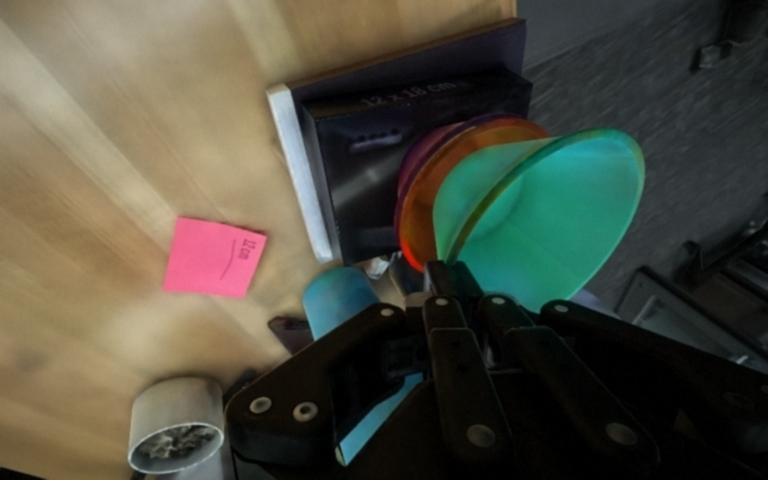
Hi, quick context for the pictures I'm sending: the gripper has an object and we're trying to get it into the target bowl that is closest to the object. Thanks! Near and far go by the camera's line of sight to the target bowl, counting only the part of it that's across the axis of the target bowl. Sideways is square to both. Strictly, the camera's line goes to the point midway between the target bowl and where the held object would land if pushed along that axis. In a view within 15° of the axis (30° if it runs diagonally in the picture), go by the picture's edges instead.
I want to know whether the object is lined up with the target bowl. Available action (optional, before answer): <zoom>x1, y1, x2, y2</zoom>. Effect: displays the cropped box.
<zoom>200, 0, 640, 440</zoom>
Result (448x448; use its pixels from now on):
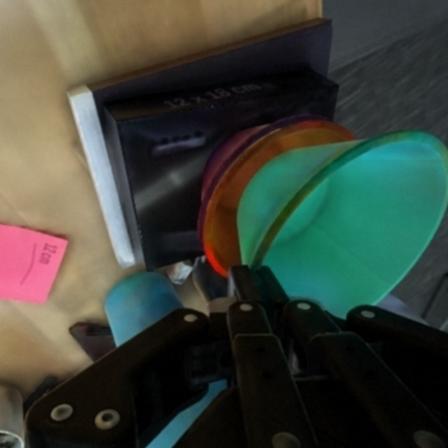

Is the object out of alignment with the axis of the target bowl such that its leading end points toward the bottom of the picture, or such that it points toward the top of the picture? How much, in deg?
down, 3°

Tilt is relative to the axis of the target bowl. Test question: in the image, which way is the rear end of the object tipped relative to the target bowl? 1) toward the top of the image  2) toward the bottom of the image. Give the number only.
1

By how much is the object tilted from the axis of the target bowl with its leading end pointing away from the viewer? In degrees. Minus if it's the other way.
-1

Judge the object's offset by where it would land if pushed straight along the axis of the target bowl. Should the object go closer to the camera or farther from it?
Farther

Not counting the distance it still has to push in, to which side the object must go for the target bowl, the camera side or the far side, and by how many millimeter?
To the far side, 27 mm.
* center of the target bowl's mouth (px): (287, 212)
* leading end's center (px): (282, 199)
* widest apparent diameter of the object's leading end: 112 px
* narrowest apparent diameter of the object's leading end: 71 px
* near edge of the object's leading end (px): (253, 173)
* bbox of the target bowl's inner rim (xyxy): [210, 128, 358, 278]
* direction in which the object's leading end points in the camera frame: [-0.42, -0.55, 0.72]
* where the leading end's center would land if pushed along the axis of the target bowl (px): (270, 189)
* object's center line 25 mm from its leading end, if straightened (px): (308, 222)
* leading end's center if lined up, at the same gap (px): (299, 222)
